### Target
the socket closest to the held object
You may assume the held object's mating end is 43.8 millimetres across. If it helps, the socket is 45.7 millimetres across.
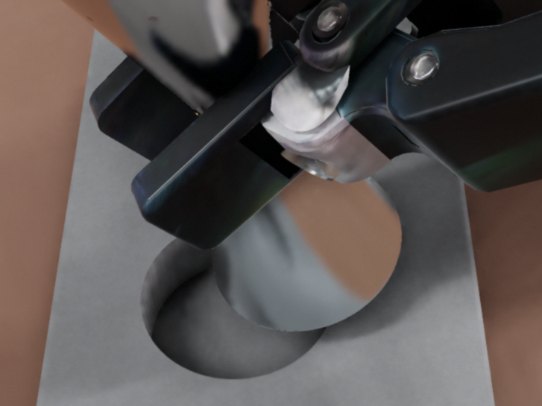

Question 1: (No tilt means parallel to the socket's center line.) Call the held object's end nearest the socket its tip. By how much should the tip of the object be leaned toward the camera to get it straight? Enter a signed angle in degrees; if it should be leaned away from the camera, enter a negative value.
5°
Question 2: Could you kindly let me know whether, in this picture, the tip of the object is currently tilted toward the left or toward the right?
The tip is tilted toward the right.
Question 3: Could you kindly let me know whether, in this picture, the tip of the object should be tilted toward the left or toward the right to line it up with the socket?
The tip should be tilted toward the left.
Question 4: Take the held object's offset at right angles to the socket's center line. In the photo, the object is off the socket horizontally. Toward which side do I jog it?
The left side
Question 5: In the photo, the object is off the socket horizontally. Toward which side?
The right side
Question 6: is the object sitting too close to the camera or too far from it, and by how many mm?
too far from the camera, 5 mm
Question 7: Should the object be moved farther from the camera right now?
No
